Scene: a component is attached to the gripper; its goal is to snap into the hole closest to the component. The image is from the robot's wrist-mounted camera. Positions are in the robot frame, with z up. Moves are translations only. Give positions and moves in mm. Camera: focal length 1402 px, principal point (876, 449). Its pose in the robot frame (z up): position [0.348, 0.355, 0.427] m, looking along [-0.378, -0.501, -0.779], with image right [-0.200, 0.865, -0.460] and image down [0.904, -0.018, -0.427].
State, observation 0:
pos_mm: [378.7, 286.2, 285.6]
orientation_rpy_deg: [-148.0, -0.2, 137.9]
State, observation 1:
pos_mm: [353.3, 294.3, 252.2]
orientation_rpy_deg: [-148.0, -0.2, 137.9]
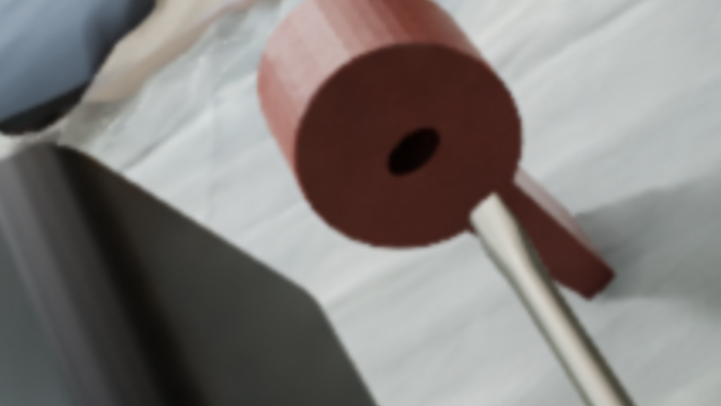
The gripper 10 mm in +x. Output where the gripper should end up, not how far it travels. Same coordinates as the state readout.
[363.3, 294.3, 252.2]
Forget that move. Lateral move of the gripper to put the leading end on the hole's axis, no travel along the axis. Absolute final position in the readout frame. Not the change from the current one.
[357.1, 290.8, 255.3]
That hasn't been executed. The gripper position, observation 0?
[378.7, 286.2, 285.6]
